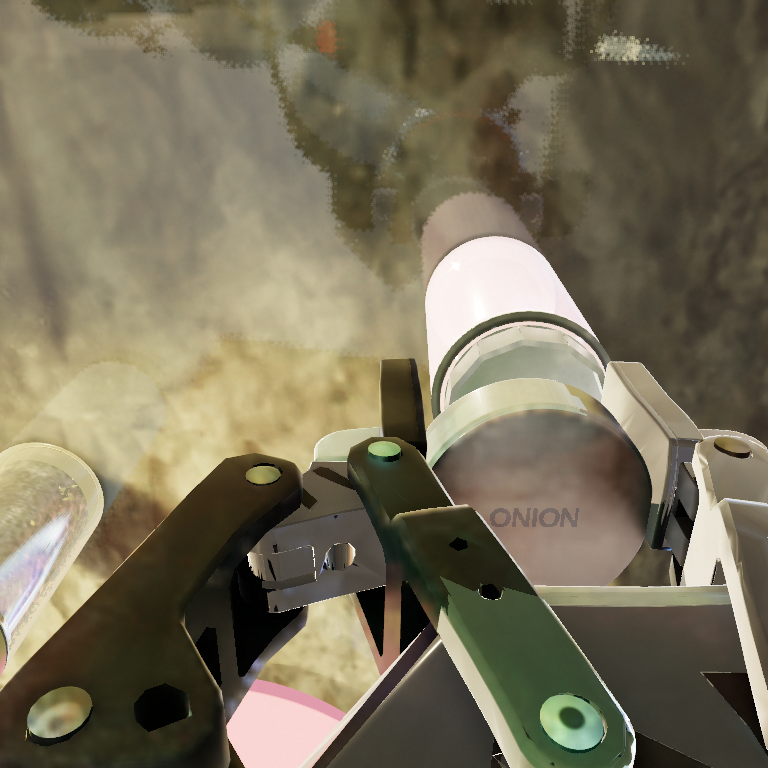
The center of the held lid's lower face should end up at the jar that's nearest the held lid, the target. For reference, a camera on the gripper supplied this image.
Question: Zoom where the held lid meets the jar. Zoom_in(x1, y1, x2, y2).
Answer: zoom_in(290, 250, 660, 620)
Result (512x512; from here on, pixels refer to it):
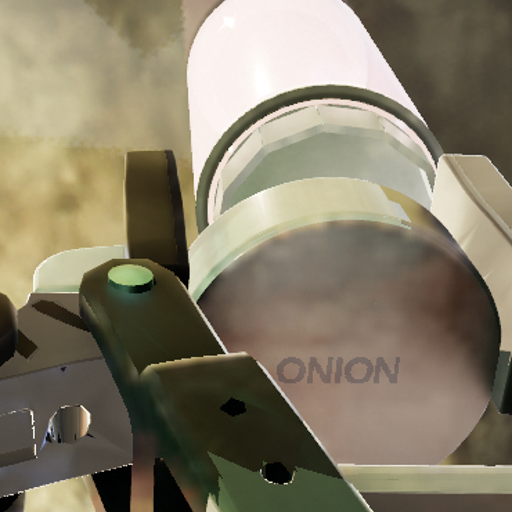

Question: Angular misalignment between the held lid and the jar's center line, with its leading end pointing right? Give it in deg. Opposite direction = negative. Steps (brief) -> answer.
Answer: Leading end at (318,321)
10 mm back along its center line: (332,358)
If it were straight, that would be at (327,359)
The difference has a component of 5.0 px right
At about 7.69 px/mm, that's 5.0 / 7.69 = 0.7 mm
Its back end leans asin(0.7 / 10) = 4° that way, so its leading end points left
Answer: -4

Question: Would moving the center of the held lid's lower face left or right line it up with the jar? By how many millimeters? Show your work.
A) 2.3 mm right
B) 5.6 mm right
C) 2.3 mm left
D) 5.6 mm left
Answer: Leading end at (318,321), jar at (332,233)
Gap along the axis ≈ 25.7 mm
Pushed straight on, it lands at (297,240)
Its miss has a component of 35.5 px left
Scale that way ≈ 6.3 px/mm
Offset = 35.5 / 6.3 = 5.6 mm
Answer: B

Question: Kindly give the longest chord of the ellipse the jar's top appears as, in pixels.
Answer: 234

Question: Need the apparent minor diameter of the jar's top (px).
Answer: 207

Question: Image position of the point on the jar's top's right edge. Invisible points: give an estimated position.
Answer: (448,201)

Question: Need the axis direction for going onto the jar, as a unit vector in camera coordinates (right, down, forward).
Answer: [0.03, -0.39, 0.92]

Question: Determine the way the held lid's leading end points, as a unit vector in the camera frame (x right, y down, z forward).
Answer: [-0.04, -0.38, 0.93]

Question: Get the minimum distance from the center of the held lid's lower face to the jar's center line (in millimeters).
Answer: 5.7
